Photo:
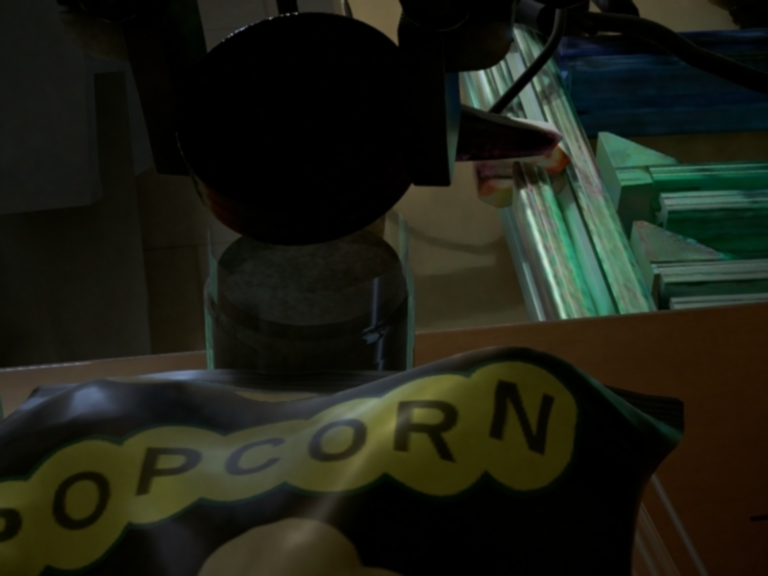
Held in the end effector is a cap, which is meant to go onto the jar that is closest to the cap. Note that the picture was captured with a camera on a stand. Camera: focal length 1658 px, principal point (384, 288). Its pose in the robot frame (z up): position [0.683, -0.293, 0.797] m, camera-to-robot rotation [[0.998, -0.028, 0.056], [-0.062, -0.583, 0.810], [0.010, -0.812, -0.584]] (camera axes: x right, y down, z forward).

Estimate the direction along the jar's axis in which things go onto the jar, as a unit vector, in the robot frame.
[0.00, 0.00, -1.00]
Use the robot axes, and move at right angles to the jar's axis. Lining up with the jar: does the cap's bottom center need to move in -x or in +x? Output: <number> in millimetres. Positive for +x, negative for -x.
-0.1
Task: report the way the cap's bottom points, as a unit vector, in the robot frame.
[0.17, 0.37, -0.92]
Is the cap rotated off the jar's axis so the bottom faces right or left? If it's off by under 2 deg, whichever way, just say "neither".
right
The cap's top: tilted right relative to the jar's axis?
no
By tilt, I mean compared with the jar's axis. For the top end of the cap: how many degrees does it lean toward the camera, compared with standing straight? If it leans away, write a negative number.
+22°
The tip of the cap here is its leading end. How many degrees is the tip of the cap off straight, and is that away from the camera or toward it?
22°, away from the camera
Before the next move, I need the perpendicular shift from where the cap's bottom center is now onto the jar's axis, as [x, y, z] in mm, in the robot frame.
[-0.1, 0.5, 0.0]
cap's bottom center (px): (307, 146)
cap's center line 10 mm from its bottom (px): (297, 113)
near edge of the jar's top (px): (310, 325)
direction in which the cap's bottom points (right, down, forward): [0.13, 0.53, 0.84]
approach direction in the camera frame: [-0.01, 0.81, 0.58]
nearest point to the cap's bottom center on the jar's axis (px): (306, 145)
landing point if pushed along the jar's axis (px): (309, 271)
